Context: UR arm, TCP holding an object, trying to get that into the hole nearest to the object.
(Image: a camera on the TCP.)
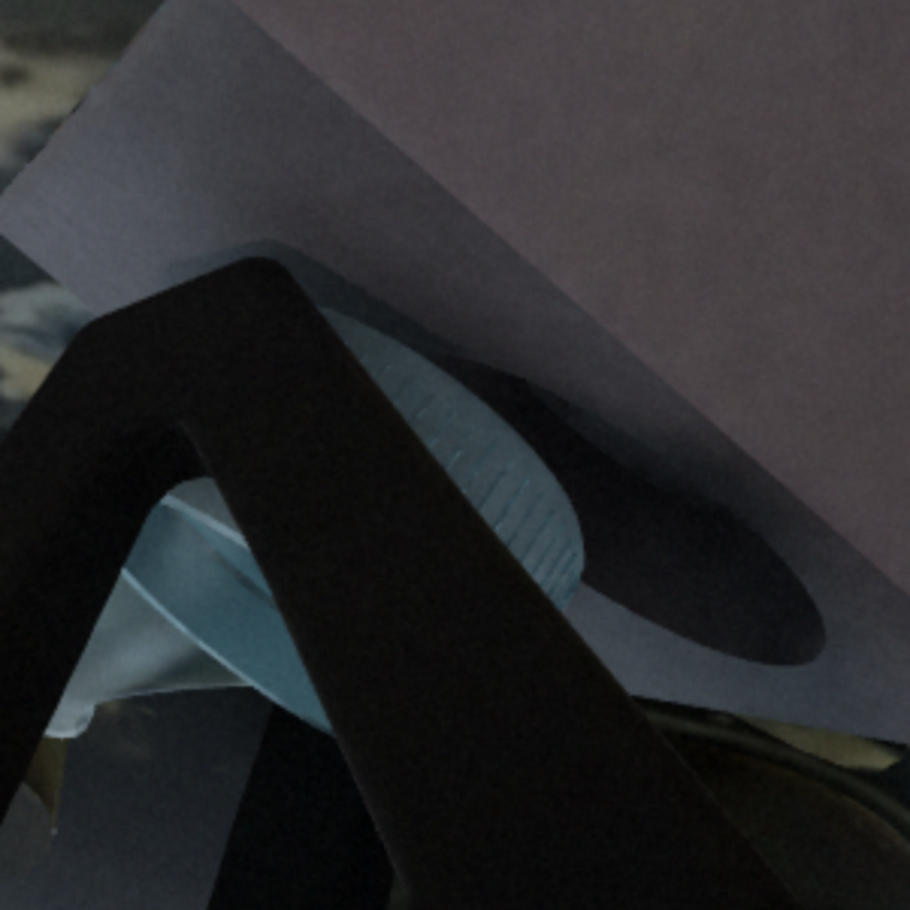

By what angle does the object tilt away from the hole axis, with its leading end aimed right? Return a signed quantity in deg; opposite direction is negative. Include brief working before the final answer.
Leading end at [396, 439]
10 mm back along its center line: [313, 555]
If it were straight, that would be at [310, 558]
The difference has a component of 1.6 px right
At about 15.28 px/mm, that's 1.6 / 15.28 = 0.1 mm
Its rear end leans asin(0.1 / 10) = 1° that way, so its leading end points left
Answer: -1
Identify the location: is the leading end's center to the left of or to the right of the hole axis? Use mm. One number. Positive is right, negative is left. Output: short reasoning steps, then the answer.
Leading end at [396, 439], hole at [595, 513]
Gap along the axis ≈ 4.1 mm
Pushed straight in, it lands at [430, 393]
Its miss has a component of 204.0 px left
Scale that way ≈ 14.97 px/mm
Offset = 204.0 / 14.97 = 13.6 mm
Answer: -13.6
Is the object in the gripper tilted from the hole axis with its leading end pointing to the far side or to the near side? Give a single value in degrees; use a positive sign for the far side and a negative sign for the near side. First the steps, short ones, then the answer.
If it were straight, the object would be seen about 75° from end-on
It's seen about 69° from end-on
Its rear end leans 75 - 69 = 6° to the near side, so its leading end points to the far side
Answer: 6
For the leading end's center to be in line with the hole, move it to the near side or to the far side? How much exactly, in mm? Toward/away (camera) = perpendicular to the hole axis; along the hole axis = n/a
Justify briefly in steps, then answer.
Leading end at [396, 439], hole at [595, 513]
Gap along the axis ≈ 4.1 mm
Pushed straight in, it lands at [430, 393]
Its miss has a component of 3.8 px to the near side
Scale that way ≈ 4.34 px/mm
Offset = 3.8 / 4.34 = 0.9 mm
Answer: 0.9 mm to the far side
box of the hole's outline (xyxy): [389, 353, 824, 666]
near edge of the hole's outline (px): [656, 452]
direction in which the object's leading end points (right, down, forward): [0.58, -0.73, 0.37]
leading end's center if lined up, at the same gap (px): [562, 561]
